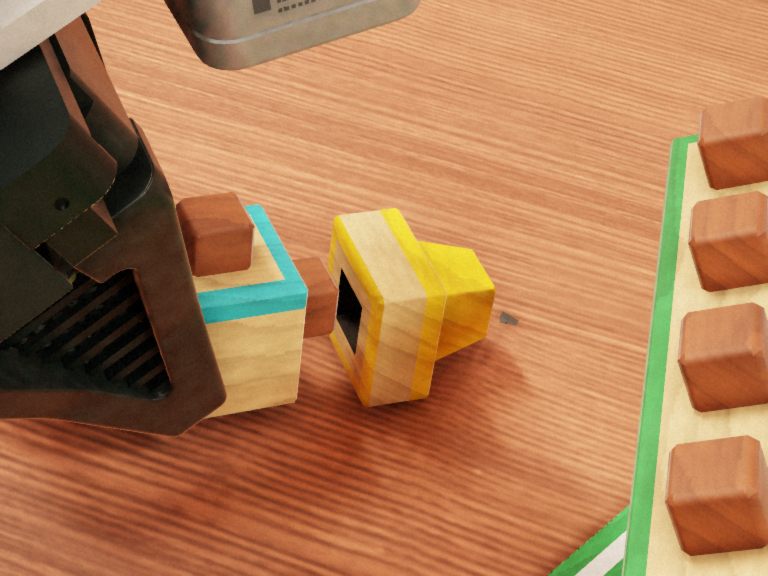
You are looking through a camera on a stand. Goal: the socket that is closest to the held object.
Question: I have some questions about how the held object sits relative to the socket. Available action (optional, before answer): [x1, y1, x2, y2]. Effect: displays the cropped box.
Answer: [130, 190, 430, 490]
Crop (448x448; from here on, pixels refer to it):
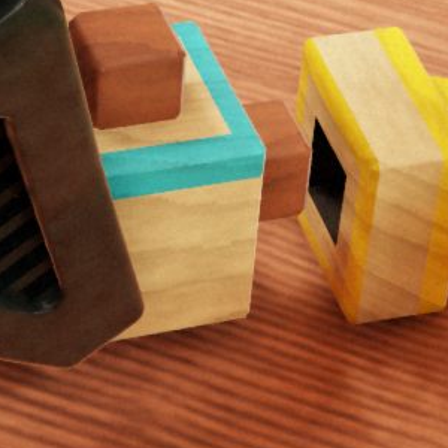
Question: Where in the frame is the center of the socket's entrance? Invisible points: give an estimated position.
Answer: (325, 181)
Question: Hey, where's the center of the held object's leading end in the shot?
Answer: (296, 156)
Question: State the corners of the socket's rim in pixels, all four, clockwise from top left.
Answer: (315, 115), (346, 175), (336, 248), (305, 187)
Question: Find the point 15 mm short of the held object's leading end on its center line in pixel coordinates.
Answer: (198, 171)
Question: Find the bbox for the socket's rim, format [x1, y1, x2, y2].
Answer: [305, 115, 346, 248]
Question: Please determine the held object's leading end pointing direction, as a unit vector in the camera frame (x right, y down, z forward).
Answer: [0.93, -0.15, 0.35]
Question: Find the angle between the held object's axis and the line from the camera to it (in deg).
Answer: 71
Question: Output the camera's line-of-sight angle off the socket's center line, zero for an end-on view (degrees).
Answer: 72
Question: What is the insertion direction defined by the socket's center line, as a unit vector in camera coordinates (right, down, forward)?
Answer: [0.93, -0.13, 0.33]
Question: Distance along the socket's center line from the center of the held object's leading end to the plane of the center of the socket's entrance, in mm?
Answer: 6 mm
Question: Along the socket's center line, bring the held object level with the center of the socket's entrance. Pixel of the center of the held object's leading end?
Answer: (334, 150)
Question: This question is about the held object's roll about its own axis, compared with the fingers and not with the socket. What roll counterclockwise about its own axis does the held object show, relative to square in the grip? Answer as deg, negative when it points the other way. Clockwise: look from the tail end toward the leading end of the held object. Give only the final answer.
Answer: 1
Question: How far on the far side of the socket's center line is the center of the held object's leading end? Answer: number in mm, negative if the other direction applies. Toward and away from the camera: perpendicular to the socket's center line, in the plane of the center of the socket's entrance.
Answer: -6
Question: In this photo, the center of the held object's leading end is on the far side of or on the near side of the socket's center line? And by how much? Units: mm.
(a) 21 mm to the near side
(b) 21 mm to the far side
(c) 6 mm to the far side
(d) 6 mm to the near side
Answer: d
